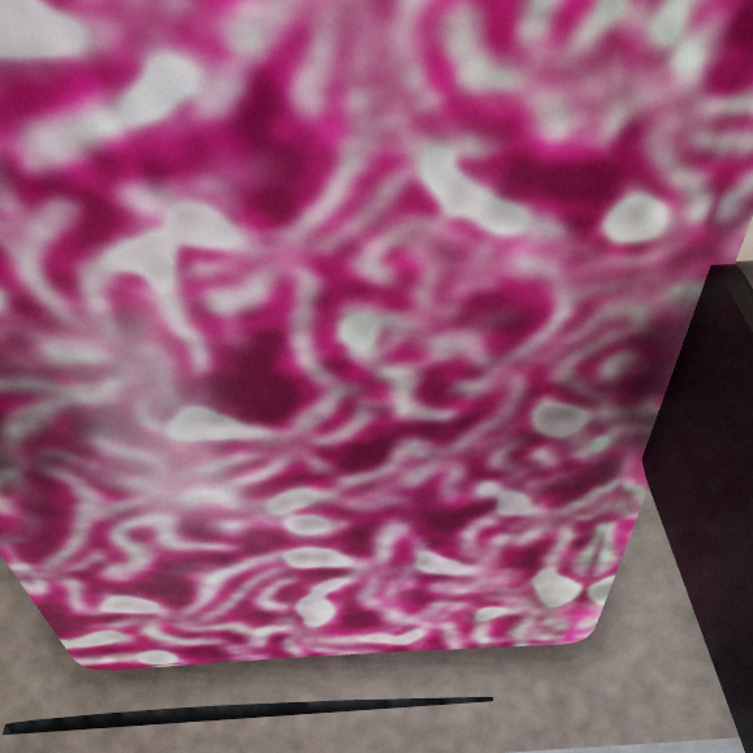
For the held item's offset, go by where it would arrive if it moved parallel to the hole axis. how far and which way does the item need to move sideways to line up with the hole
11.0 mm left

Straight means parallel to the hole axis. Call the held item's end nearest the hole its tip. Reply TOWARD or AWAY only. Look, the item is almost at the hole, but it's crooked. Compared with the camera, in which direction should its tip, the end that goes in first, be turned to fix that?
TOWARD
